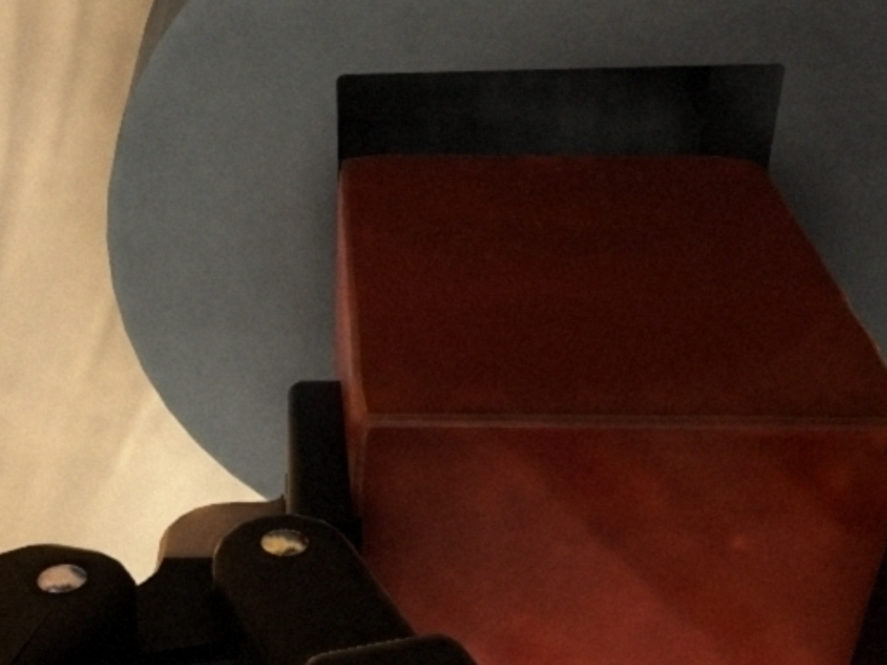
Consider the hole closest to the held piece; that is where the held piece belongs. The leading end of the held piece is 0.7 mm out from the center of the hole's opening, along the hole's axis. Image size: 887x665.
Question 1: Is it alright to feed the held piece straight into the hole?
No. Shift the held piece 4 mm right and 9 mm toward the camera. Then push it straight in.

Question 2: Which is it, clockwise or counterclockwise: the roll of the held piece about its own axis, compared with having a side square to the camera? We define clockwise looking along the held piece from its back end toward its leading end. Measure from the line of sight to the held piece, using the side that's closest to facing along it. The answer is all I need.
Clockwise

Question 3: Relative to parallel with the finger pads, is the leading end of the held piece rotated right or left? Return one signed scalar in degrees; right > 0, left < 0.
0.2
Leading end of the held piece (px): [529, 325]
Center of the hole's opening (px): [545, 256]
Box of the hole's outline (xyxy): [336, 61, 787, 418]
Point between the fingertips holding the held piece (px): [545, 444]
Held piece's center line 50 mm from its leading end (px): [601, 618]
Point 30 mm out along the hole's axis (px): [584, 410]
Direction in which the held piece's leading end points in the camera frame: [0.03, -0.53, 0.85]
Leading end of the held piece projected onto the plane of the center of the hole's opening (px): [528, 322]
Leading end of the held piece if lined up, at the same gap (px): [545, 258]
